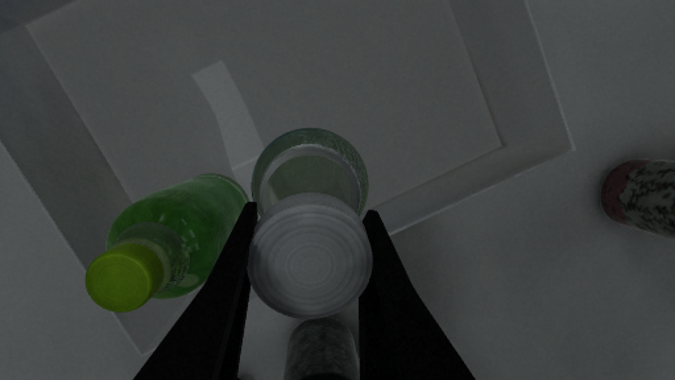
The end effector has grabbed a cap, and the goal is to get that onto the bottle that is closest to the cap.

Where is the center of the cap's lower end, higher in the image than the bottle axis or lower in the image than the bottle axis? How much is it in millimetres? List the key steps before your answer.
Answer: Leading end at (310, 248), bottle at (310, 202)
Gap along the axis ≈ 8.1 mm
Pushed straight on, it lands at (310, 240)
Its miss has a component of 37.9 px down in the image
Scale that way ≈ 2.65 px/mm
Offset = 37.9 / 2.65 = 14.3 mm
Answer: 14.3 mm lower
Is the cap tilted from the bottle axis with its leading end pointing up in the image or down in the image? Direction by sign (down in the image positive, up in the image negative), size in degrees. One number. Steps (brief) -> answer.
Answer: Leading end at (310, 248)
10 mm back along its center line: (310, 262)
If it were straight, that would be at (310, 258)
The difference has a component of 3.8 px down in the image
At about 3.0 px/mm, that's 3.8 / 3.0 = 1.3 mm
Its tail end leans asin(1.3 / 10) = 7° that way, so its leading end points up in the image
Answer: -7
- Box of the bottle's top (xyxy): [262, 155, 357, 248]
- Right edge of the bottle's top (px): (358, 202)
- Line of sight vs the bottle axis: 12°
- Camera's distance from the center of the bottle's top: 12.2 cm
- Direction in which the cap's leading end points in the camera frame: [-0.09, -0.29, 0.95]
